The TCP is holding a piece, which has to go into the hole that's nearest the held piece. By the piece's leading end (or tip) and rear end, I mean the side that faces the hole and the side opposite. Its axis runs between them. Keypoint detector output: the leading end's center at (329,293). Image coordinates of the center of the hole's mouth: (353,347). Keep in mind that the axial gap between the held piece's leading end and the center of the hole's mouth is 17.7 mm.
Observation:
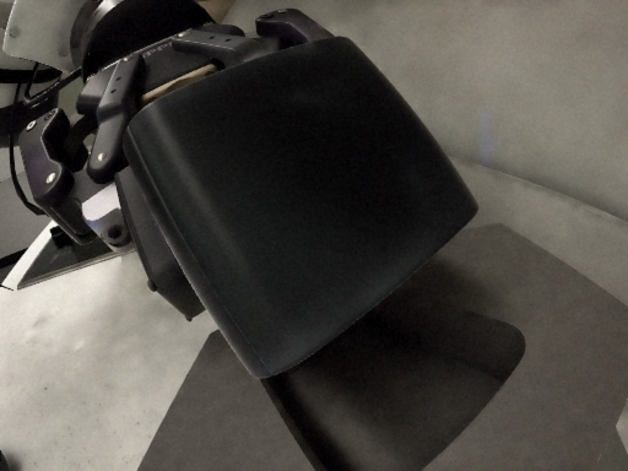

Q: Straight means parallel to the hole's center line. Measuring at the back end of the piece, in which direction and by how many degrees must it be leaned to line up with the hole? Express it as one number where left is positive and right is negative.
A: -8°

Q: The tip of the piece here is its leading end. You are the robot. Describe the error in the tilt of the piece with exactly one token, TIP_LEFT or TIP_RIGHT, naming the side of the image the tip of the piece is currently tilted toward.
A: TIP_RIGHT

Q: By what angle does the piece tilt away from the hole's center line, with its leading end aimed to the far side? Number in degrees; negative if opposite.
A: -19

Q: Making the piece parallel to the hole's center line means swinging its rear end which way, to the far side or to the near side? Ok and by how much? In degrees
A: near side, 19°

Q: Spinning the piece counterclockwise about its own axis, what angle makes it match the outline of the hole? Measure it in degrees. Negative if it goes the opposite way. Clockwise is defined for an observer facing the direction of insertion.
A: 0

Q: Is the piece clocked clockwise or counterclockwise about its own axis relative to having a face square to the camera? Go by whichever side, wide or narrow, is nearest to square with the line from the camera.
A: counterclockwise
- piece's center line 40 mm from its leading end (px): (242,163)
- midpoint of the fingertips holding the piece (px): (298,241)
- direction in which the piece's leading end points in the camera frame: [0.56, 0.83, -0.06]
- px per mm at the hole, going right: 3.7
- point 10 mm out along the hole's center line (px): (340,319)
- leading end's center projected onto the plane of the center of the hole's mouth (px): (354,345)
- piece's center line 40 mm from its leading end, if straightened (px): (255,140)
